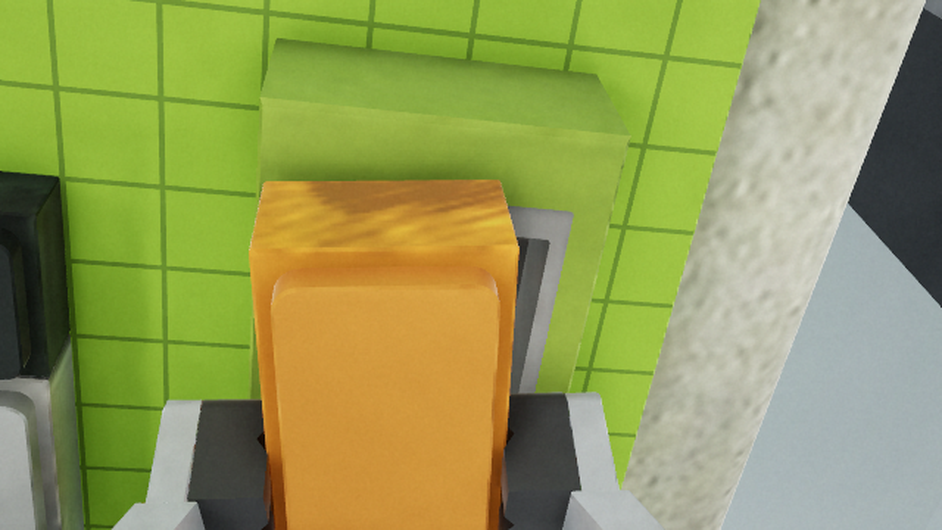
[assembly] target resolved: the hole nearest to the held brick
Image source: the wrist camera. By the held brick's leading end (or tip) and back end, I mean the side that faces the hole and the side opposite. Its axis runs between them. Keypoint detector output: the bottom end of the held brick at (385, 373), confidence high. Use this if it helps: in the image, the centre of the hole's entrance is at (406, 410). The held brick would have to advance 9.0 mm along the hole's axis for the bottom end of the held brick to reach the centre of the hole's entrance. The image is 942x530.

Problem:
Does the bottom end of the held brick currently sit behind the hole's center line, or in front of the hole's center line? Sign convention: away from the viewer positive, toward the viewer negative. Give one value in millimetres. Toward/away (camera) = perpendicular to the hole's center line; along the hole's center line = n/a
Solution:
-14.3
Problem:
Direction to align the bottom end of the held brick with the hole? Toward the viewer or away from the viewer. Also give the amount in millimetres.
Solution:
Away, 14.3 mm
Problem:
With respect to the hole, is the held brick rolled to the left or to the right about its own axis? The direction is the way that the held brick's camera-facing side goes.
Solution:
Left
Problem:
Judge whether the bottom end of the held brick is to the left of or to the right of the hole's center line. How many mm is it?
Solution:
Left, 3.1 mm
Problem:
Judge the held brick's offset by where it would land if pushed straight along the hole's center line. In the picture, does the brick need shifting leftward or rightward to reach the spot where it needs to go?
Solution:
It needs shifting rightward.
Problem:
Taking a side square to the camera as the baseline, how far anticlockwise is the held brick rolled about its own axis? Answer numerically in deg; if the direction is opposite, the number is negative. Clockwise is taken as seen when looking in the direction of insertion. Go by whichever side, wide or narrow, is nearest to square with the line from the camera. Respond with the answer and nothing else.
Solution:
-1
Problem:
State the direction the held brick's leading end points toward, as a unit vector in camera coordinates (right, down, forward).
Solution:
[-0.09, -0.49, 0.86]
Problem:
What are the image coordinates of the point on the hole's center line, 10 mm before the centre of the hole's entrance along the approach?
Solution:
(407, 450)
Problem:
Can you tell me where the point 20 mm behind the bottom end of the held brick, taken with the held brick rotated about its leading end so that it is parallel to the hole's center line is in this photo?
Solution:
(386, 464)
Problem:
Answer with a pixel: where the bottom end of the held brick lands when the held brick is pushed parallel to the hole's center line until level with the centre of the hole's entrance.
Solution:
(385, 339)
